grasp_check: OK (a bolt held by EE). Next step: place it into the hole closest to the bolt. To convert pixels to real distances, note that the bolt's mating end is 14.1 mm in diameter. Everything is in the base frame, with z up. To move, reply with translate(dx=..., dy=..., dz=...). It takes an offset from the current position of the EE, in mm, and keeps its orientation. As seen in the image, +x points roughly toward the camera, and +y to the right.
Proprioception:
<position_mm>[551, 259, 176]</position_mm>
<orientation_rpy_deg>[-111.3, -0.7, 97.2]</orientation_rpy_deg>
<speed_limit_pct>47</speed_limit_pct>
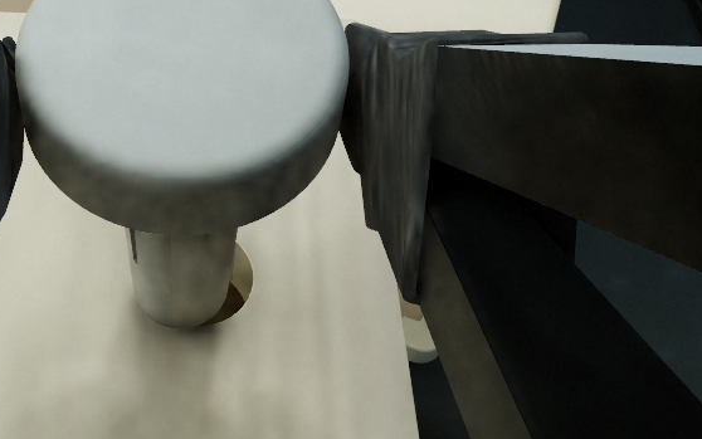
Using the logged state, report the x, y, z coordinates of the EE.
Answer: [551, 259, 176]
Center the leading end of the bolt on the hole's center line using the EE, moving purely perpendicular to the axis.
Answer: translate(dx=-3, dy=2, dz=0)
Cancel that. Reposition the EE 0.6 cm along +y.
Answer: translate(dx=0, dy=6, dz=0)
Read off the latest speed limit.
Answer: 47%
